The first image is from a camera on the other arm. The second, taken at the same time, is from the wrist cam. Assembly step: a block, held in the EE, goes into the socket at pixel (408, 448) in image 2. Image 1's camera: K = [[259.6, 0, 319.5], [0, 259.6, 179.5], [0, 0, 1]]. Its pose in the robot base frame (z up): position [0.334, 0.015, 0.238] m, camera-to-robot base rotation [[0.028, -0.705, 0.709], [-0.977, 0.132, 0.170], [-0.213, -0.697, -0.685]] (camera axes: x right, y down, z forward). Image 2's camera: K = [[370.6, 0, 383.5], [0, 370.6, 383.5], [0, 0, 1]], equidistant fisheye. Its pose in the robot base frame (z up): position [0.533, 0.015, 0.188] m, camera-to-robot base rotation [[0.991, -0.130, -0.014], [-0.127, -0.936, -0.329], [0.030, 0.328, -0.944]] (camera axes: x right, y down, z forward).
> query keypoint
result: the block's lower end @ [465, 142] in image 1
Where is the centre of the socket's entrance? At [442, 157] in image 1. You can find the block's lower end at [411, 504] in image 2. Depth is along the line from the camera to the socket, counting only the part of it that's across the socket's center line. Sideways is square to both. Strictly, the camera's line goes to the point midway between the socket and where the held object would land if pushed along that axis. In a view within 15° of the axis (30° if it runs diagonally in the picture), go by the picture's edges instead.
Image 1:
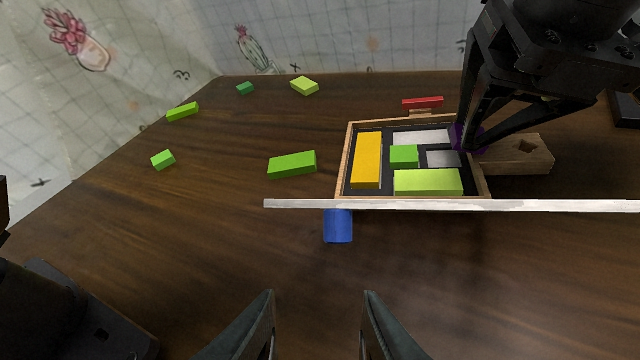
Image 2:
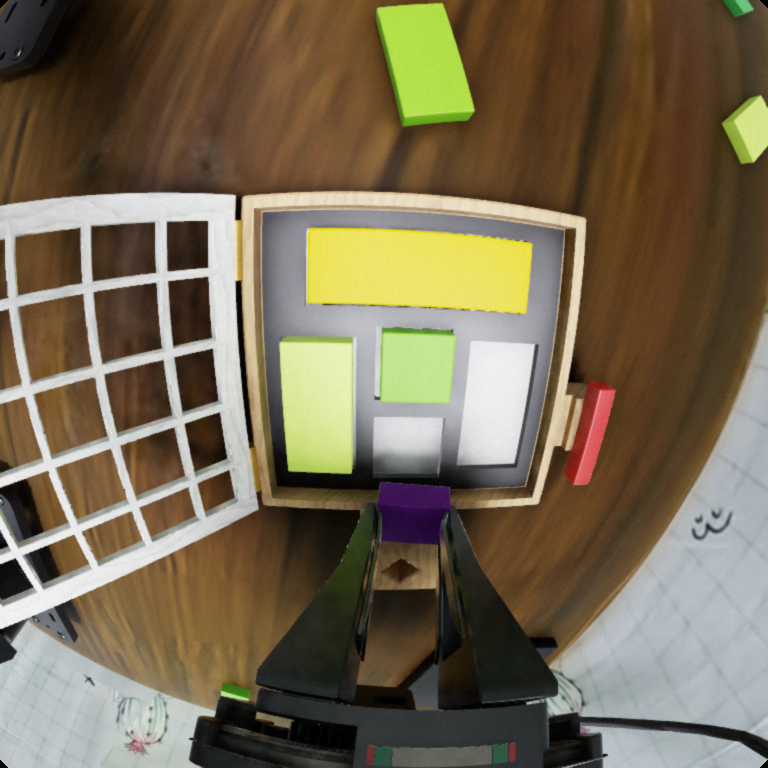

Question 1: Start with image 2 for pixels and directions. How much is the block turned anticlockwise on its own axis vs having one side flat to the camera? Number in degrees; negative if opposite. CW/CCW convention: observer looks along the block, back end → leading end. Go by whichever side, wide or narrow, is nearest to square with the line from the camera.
-5
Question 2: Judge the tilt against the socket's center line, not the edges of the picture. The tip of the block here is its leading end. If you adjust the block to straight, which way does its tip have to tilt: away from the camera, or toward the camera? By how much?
Away from the camera, 15 degrees
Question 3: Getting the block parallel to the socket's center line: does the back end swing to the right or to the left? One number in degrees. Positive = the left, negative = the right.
-9
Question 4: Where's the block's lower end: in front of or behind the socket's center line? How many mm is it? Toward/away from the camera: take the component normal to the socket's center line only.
Behind, 17.6 mm
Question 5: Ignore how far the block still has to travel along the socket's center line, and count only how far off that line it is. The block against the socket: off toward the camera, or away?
away
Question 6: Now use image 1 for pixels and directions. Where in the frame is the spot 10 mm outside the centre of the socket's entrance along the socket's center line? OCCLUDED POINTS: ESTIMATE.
[444, 149]
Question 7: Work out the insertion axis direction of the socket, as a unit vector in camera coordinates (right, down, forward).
[0.21, 0.70, 0.68]
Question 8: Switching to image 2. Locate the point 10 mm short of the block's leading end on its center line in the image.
[411, 524]
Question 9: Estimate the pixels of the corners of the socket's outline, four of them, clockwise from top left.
[373, 416], [445, 417], [439, 477], [372, 477]
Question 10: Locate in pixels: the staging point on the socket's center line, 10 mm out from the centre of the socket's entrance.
[410, 461]
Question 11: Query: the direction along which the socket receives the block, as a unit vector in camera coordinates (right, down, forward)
[-0.03, -0.33, 0.94]
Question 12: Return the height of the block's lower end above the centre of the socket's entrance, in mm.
15.8 mm
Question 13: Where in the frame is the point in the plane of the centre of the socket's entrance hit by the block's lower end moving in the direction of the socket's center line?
[408, 483]
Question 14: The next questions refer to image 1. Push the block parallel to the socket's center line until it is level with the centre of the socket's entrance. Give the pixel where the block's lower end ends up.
[462, 155]
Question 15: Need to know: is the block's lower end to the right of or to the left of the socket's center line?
Right
